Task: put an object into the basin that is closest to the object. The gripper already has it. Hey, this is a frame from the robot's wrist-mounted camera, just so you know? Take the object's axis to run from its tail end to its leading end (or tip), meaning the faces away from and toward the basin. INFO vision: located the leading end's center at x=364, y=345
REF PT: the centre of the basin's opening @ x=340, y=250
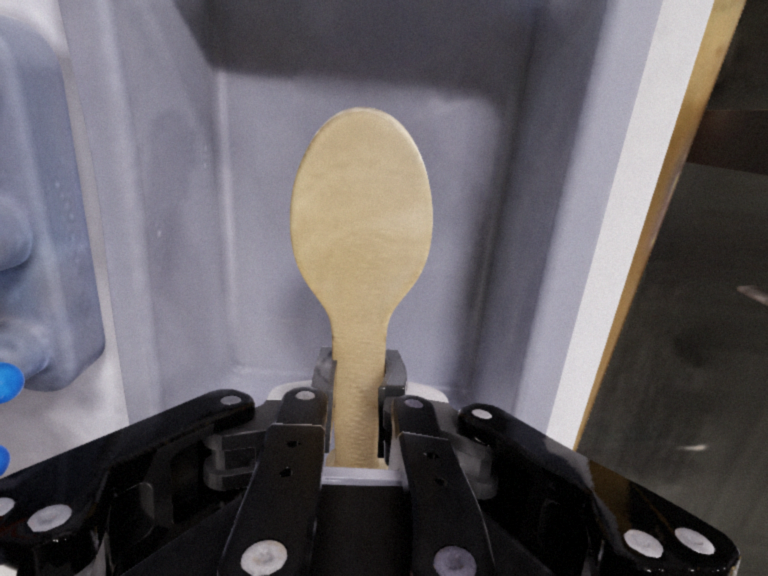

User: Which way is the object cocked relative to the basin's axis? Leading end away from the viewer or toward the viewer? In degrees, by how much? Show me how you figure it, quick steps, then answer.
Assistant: If it were straight, the object would be seen about 30° from end-on
It's seen about 40° from end-on
Its tail end leans 40 - 30 = 10° away from the viewer, so its leading end points toward the viewer
Final answer: 10° toward
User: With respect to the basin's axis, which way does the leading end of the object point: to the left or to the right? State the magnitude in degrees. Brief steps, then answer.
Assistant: Leading end at x=364, y=345
10 mm back along its center line: x=363, y=365
If it were straight, that would be at x=361, y=360
The difference has a component of 3.1 px to the right
At about 2.98 px/mm, that's 3.1 / 2.98 = 1.0 mm
Its tail end leans asin(1.0 / 10) = 6° that way, so its leading end points to the left
Final answer: 6° left
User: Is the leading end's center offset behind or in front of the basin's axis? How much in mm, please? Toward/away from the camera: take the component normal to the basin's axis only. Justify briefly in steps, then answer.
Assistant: Leading end at x=364, y=345, basin at x=340, y=250
Gap along the axis ≈ 20.2 mm
Pushed straight in, it lands at x=368, y=320
Its miss has a component of 59.0 px away from the viewer
Scale that way ≈ 2.4 px/mm
Offset = 59.0 / 2.4 = 24.6 mm
Final answer: 24.6 mm behind
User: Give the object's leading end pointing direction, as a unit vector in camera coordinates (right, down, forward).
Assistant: [-0.01, -0.54, 0.84]
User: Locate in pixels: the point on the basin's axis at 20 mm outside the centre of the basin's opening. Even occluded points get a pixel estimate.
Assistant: x=331, y=268
